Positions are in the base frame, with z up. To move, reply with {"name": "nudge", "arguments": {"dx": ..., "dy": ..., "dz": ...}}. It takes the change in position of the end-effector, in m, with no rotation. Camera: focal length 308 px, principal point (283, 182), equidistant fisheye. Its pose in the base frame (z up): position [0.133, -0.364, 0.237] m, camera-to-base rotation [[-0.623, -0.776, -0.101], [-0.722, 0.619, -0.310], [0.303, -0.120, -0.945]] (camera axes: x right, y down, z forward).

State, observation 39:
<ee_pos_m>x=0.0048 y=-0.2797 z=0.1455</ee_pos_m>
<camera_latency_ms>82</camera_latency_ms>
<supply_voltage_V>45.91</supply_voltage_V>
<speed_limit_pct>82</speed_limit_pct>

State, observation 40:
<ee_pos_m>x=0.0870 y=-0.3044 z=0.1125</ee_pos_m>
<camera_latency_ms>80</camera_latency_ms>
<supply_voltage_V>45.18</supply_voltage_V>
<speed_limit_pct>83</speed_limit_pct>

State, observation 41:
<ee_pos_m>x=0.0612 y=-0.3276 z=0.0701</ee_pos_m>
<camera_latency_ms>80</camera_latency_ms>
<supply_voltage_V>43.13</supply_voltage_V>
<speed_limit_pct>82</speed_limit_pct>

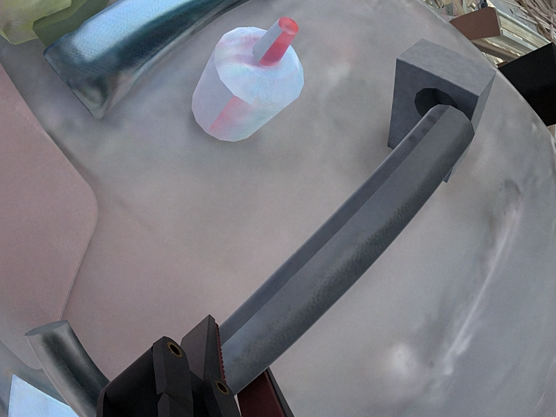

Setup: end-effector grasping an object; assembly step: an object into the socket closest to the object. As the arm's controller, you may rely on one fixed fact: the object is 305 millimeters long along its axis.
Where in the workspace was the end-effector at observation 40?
x=0.0870 y=-0.3044 z=0.1125

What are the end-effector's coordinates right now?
x=0.0612 y=-0.3276 z=0.0701

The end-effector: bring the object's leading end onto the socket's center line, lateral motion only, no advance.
{"name": "nudge", "arguments": {"dx": 0.0112, "dy": 0.0000, "dz": -0.0151}}

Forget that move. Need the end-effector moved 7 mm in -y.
{"name": "nudge", "arguments": {"dx": 0.0000, "dy": -0.0070, "dz": 0.0000}}
